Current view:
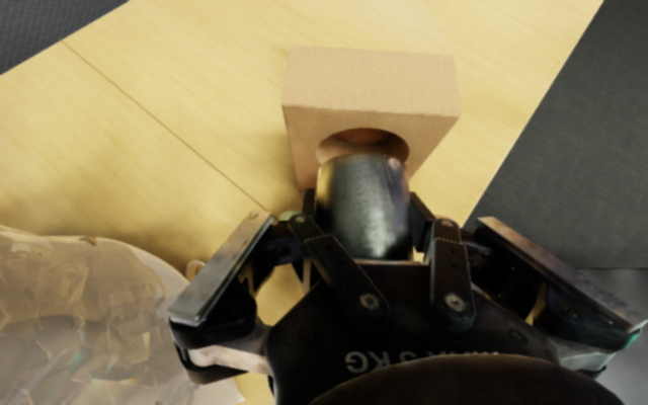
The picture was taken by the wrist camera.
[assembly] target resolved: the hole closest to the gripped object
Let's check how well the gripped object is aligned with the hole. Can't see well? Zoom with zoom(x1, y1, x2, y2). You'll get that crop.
zoom(280, 80, 470, 270)
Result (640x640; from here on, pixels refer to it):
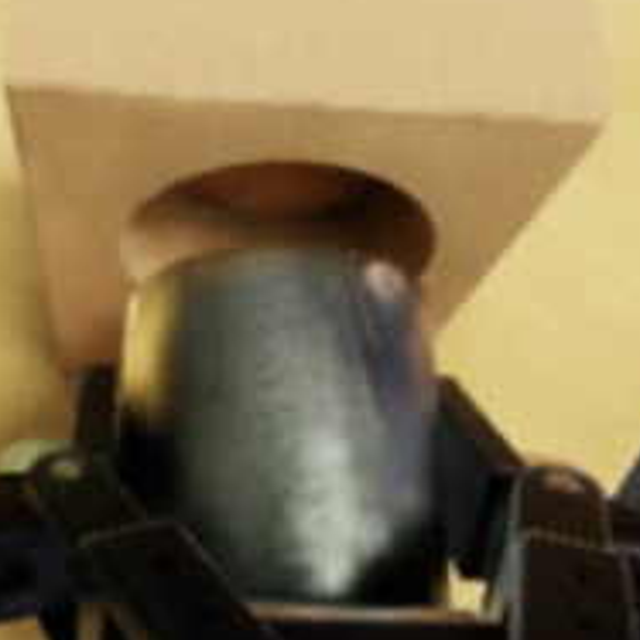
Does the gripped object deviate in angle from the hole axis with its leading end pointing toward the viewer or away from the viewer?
Toward
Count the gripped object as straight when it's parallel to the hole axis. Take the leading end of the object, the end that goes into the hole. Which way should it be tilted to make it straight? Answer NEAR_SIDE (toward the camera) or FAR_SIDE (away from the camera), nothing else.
FAR_SIDE
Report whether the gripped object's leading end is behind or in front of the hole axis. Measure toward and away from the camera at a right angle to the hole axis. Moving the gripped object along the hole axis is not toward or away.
Behind
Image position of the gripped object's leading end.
(275, 302)
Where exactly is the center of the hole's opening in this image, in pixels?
(273, 257)
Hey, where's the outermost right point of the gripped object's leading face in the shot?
(427, 300)
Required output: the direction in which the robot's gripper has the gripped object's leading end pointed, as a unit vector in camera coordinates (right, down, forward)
[0.05, -0.97, 0.24]
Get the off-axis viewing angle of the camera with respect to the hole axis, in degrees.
60 deg
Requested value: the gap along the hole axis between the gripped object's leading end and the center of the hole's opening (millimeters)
8.1 mm
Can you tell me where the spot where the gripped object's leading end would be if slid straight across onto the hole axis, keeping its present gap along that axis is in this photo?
(272, 294)
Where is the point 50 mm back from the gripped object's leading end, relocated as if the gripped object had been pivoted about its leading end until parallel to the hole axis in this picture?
(272, 559)
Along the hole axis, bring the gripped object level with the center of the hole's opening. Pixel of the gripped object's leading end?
(276, 265)
